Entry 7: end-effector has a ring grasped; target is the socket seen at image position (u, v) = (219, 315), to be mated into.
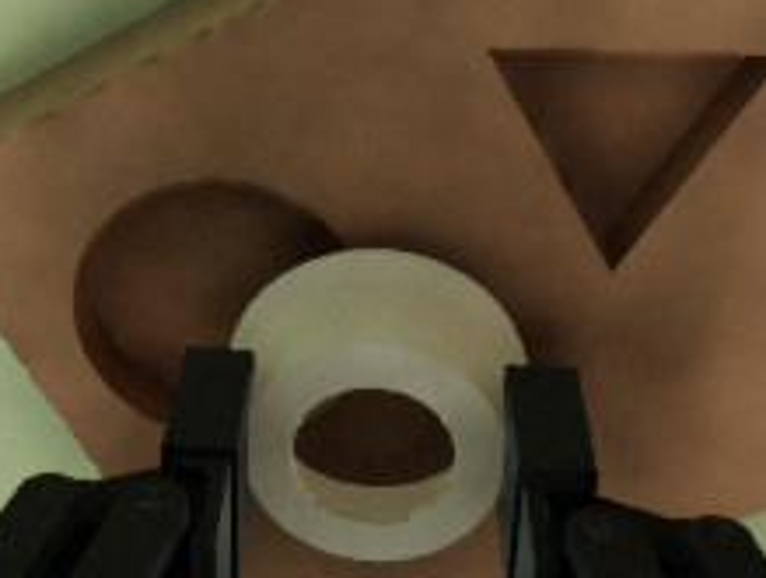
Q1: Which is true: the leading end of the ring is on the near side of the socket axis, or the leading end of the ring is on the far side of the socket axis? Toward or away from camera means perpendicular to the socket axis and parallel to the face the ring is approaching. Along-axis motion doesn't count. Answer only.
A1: far side
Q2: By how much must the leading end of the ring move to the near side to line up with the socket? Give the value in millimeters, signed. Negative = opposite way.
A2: 1.8
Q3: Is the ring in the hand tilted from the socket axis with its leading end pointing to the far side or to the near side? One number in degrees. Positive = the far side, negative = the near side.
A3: 0
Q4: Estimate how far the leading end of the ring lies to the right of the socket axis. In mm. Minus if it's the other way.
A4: 19.8
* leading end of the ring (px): [375, 379]
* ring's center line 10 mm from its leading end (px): [374, 427]
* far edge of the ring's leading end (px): [355, 498]
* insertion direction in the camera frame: [0.14, -0.42, 0.90]
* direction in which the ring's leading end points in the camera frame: [0.13, -0.43, 0.90]
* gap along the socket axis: 6.4 mm
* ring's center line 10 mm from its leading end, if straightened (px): [373, 427]
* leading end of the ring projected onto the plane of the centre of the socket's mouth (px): [376, 350]
